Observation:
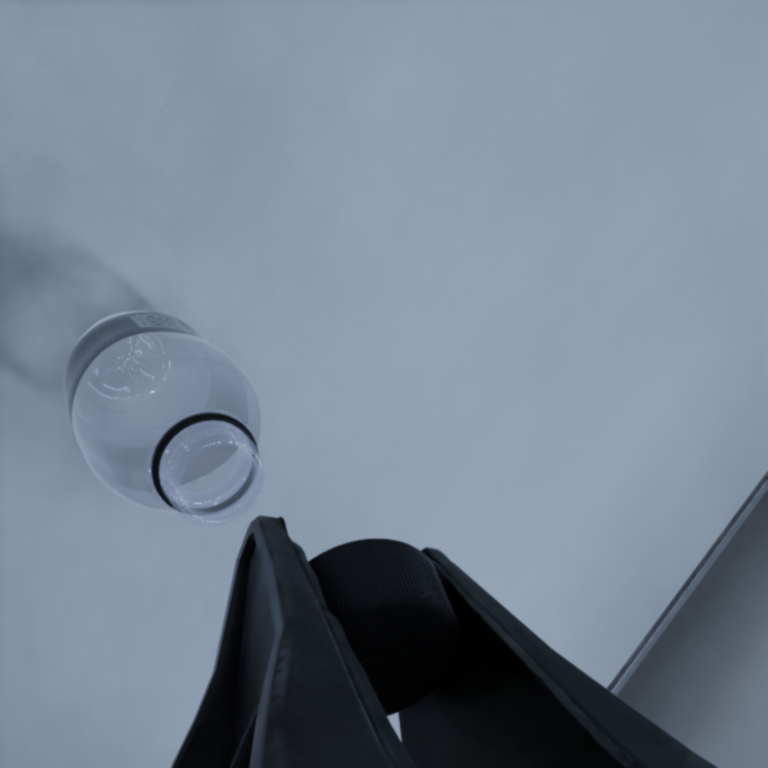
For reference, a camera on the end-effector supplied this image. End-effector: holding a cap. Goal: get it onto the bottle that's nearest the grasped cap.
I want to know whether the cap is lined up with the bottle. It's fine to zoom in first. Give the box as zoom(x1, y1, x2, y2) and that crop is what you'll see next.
zoom(170, 348, 590, 768)
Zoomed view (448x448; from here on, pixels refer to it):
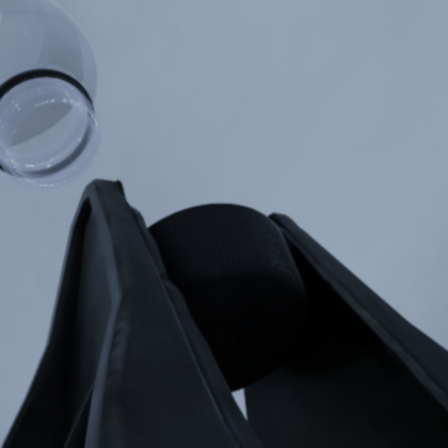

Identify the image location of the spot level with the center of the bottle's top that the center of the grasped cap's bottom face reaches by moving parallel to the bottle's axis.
[69, 123]

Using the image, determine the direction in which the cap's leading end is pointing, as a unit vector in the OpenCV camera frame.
[-0.26, -0.48, 0.84]

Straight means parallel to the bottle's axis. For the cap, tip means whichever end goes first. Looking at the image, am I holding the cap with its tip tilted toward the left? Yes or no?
No

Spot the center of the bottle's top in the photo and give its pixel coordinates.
[54, 144]

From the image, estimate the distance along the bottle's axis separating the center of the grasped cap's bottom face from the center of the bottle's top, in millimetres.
74.1

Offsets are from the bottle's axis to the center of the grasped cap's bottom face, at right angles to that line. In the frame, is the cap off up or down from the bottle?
up

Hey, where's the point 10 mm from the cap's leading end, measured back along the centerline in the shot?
[216, 318]

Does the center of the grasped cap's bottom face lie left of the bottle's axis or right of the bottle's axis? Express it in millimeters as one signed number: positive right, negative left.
4.1

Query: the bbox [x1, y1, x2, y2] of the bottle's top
[5, 97, 101, 190]

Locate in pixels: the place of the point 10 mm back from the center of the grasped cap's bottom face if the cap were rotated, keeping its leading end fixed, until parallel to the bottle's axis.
[230, 302]

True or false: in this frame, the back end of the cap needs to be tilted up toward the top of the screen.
True

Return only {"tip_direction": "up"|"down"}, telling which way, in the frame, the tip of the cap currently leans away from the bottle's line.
{"tip_direction": "up"}

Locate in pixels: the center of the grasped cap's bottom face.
[201, 270]

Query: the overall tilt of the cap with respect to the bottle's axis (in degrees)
19
